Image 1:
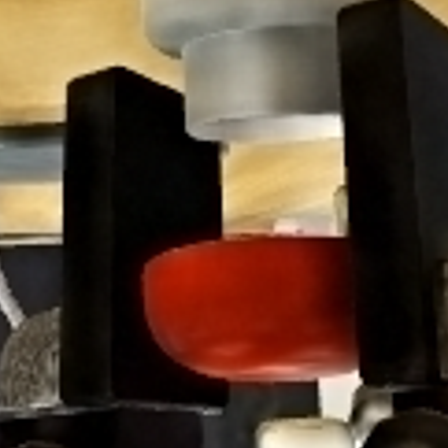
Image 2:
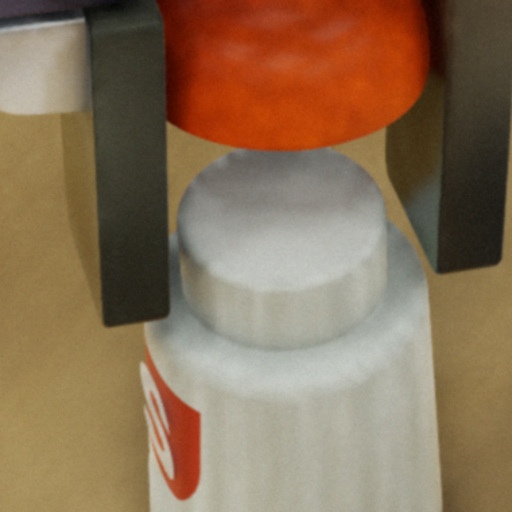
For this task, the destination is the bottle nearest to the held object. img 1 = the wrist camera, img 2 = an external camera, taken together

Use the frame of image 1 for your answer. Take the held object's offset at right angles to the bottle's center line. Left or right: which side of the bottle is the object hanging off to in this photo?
left
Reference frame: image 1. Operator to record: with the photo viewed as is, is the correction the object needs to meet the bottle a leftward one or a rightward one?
Rightward
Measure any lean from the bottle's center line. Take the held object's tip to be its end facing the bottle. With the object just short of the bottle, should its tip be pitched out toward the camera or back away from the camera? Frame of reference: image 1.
Out toward the camera
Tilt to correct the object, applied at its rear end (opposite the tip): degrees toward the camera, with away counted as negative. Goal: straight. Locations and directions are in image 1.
-10°
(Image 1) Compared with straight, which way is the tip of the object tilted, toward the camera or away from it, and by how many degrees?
Away from the camera, 10°
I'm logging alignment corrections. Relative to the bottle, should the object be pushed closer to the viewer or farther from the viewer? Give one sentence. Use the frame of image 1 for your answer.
It should be pushed farther from the viewer.
